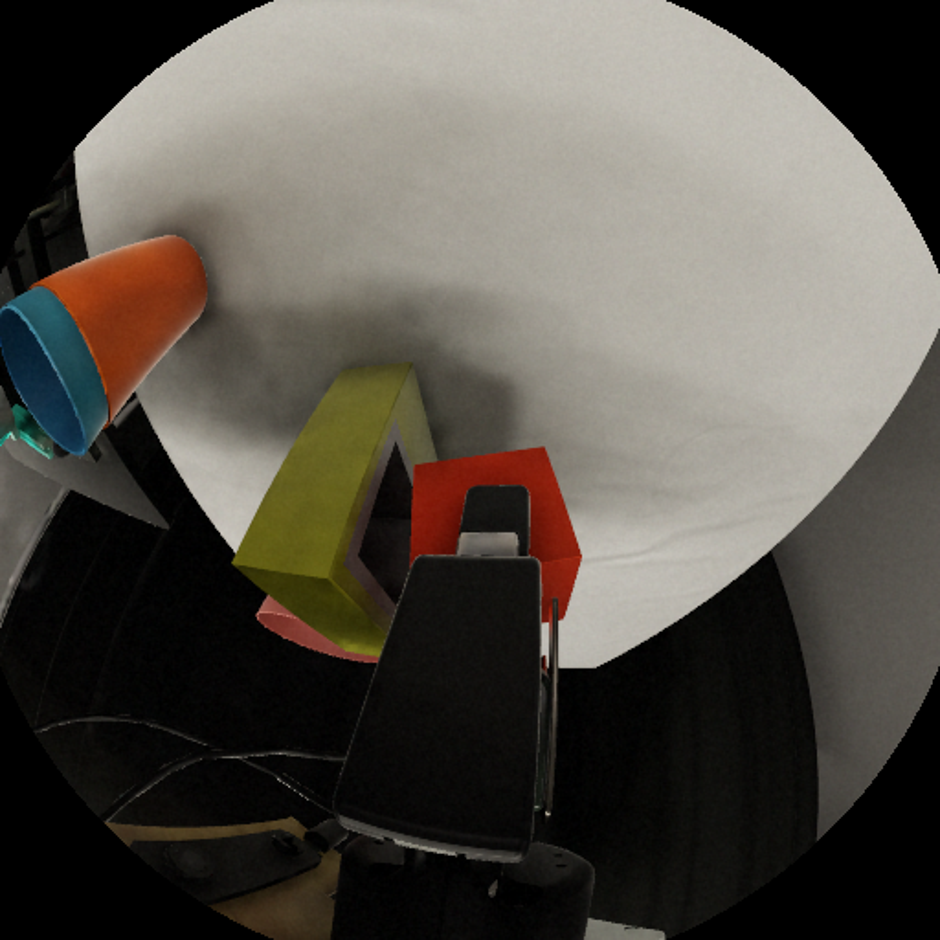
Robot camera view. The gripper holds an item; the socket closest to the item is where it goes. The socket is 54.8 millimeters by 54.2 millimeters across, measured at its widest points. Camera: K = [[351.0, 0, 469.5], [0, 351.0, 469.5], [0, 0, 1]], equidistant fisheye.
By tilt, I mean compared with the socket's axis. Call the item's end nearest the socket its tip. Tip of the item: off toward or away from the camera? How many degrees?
Toward, 5.9°
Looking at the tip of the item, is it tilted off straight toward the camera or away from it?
Toward
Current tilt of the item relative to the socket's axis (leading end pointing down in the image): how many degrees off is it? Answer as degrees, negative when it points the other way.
8.2
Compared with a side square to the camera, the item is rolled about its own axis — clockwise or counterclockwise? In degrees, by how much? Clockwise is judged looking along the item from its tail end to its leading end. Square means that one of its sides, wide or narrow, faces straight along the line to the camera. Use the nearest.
33.3° clockwise
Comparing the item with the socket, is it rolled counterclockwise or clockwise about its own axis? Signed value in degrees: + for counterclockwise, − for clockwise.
-1.9
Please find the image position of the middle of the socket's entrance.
(399, 533)
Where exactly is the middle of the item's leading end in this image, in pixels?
(427, 555)
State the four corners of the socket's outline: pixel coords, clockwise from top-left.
(395, 440), (424, 519), (405, 617), (357, 556)
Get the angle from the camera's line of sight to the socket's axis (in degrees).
69.7
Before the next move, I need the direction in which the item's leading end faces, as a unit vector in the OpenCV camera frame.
[-0.99, 0.14, 0.02]
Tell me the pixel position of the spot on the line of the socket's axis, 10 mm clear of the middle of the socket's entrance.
(422, 533)
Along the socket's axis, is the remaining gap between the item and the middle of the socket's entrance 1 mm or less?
no
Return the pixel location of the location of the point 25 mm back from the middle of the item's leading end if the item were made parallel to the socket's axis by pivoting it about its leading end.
(487, 556)
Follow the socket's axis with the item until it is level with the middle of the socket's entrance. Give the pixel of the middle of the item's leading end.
(400, 554)
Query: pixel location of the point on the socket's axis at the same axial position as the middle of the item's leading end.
(425, 533)
